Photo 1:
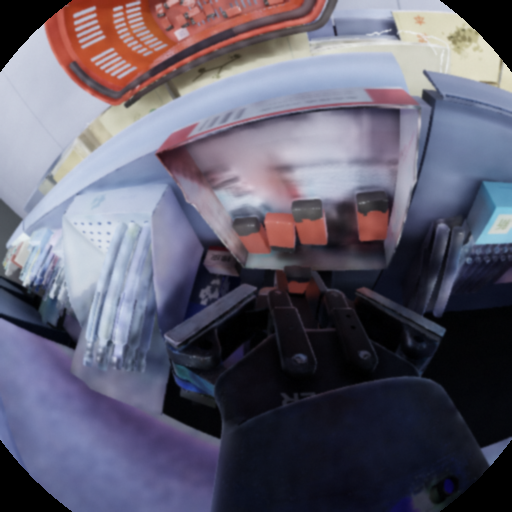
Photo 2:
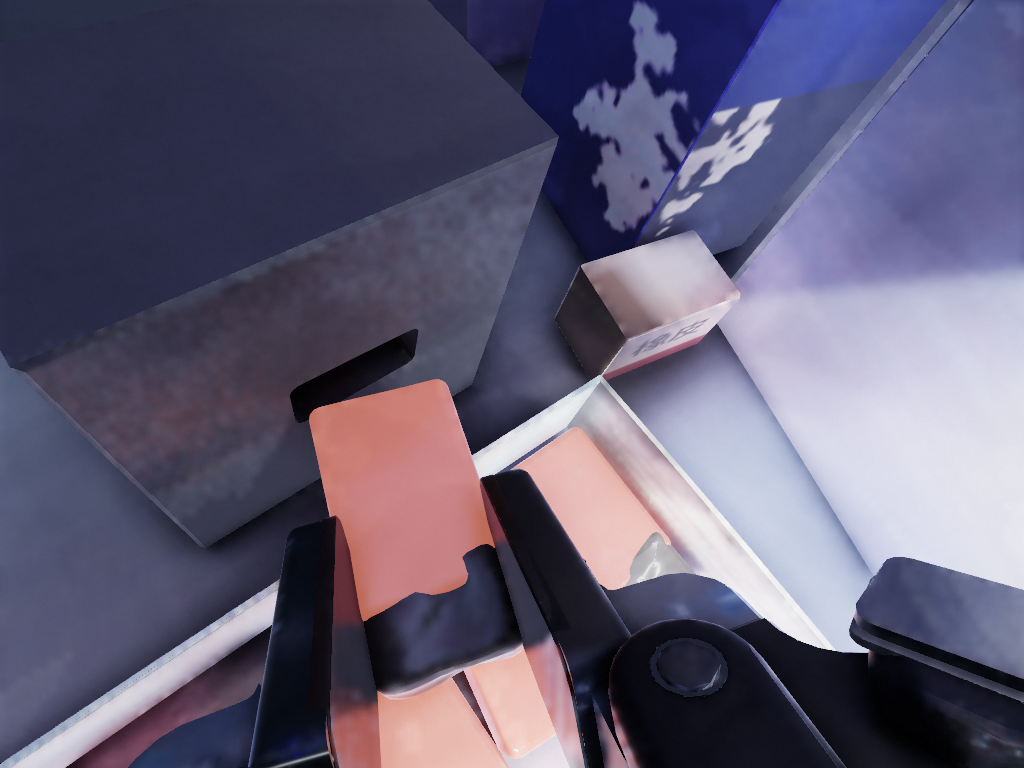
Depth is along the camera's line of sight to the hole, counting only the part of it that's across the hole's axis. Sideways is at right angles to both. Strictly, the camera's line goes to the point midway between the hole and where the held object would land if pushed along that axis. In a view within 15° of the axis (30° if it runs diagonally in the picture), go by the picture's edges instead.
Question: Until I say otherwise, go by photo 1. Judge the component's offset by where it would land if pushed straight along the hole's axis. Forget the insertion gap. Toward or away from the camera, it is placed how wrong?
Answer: Too far away from the camera

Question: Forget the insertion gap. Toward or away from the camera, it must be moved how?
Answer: Toward the camera

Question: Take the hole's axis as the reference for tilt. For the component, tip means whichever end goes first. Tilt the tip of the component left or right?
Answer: Right

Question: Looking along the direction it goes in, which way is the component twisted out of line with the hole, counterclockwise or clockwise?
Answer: It's twisted 7° counterclockwise out of line.

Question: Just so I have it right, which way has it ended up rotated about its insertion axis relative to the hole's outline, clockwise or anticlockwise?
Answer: Anticlockwise

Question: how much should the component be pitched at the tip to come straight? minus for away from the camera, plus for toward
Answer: +16°

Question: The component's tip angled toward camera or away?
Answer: away
